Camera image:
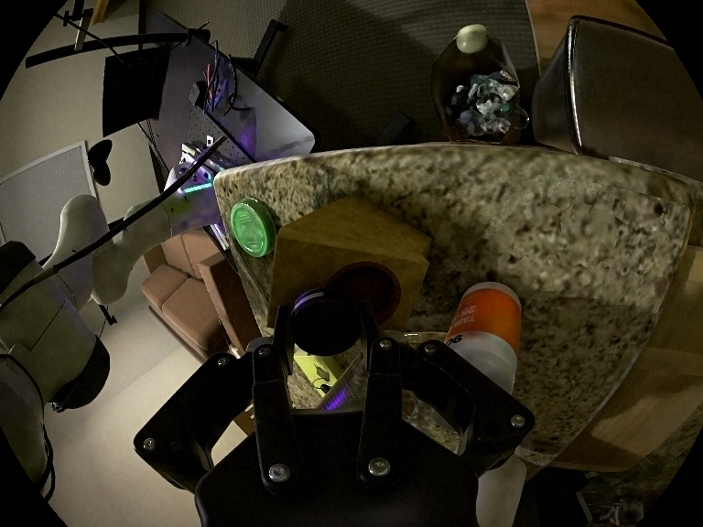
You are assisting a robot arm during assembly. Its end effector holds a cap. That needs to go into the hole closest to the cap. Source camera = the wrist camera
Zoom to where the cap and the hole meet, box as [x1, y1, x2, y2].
[220, 210, 420, 410]
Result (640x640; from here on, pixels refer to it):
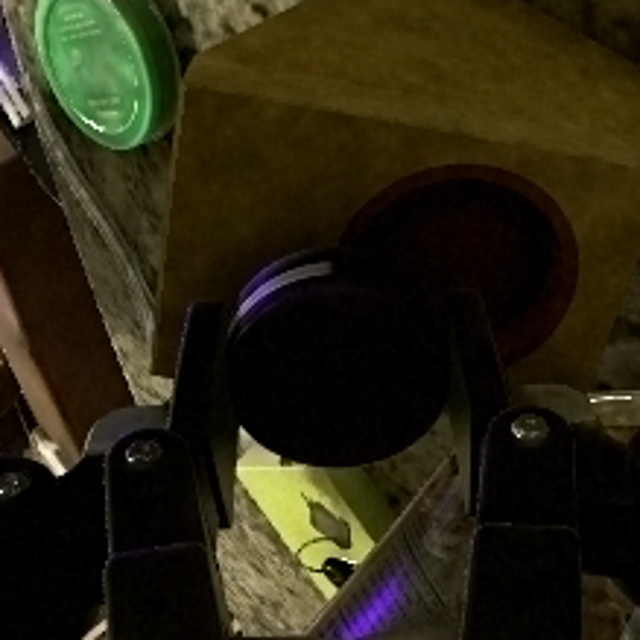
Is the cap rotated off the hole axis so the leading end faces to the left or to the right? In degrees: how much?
0 degrees
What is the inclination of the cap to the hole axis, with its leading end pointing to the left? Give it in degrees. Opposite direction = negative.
0
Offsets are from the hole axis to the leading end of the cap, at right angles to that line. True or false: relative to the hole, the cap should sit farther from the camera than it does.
False
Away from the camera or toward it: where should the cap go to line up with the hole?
Toward it
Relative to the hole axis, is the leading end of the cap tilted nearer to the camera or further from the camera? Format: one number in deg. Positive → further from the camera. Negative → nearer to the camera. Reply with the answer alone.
0
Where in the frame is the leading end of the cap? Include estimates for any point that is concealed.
(336, 339)
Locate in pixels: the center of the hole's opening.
(456, 281)
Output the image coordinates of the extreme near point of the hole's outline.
(444, 180)
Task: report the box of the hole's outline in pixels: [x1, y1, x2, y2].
[346, 179, 564, 370]
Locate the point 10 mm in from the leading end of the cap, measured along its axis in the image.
(337, 371)
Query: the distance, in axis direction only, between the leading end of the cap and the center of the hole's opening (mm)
6.3
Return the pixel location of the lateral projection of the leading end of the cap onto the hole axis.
(461, 298)
